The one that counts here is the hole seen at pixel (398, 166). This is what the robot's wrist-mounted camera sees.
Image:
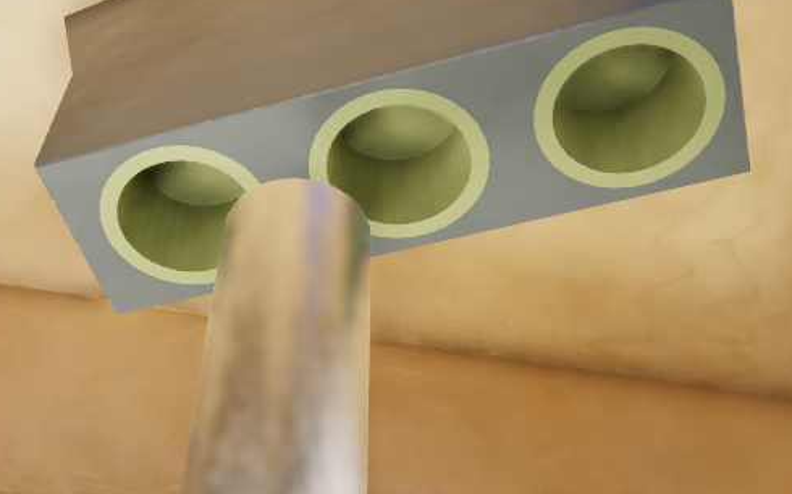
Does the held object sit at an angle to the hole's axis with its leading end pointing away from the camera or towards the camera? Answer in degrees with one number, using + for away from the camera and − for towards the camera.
-6

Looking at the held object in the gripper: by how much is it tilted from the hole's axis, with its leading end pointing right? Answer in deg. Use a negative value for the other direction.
1

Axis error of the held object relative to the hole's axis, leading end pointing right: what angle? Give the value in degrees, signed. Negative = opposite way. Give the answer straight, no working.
1

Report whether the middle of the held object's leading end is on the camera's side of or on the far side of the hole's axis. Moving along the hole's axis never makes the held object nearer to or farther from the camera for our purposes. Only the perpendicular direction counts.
camera's side

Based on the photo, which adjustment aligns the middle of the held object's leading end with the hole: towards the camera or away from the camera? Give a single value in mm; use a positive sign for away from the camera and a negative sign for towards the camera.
7.9

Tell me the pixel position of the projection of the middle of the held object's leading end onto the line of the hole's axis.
(405, 262)

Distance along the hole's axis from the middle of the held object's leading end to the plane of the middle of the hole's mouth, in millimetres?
30.7 mm

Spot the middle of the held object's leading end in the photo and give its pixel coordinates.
(298, 228)

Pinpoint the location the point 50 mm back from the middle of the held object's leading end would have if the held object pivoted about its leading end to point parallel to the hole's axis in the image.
(284, 447)
